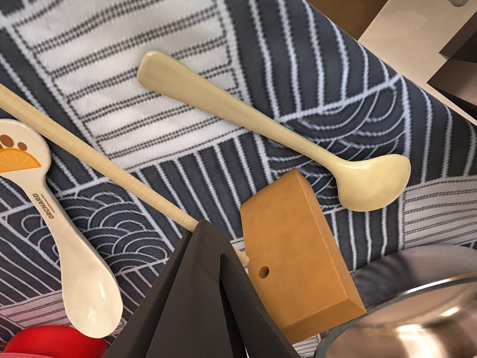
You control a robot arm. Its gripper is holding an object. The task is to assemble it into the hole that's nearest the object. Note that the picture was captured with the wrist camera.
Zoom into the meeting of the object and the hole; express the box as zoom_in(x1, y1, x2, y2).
zoom_in(210, 230, 310, 330)
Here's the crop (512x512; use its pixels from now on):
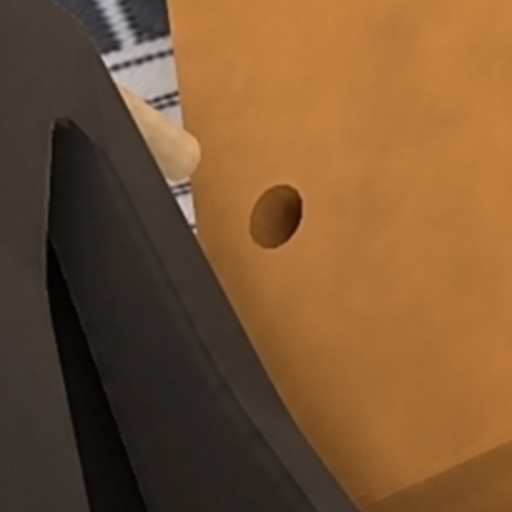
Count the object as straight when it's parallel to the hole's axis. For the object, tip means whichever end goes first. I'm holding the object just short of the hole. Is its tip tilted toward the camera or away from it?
Away from the camera.
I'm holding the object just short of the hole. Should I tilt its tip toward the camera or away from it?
Toward the camera.
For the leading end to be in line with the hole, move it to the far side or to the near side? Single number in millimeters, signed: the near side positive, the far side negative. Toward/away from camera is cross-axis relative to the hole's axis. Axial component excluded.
1.9
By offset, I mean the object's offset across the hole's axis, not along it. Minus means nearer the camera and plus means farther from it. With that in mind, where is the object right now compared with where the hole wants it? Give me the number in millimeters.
+1.9 mm
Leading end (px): (183, 160)
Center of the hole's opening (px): (275, 216)
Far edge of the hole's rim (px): (255, 202)
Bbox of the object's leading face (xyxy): [163, 137, 204, 184]
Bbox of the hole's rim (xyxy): [249, 184, 302, 248]
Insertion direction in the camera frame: [0.64, 0.56, 0.52]
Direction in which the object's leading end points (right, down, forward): [0.59, 0.56, 0.58]
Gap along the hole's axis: 11.0 mm
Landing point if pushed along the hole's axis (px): (260, 211)
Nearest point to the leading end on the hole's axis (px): (198, 164)
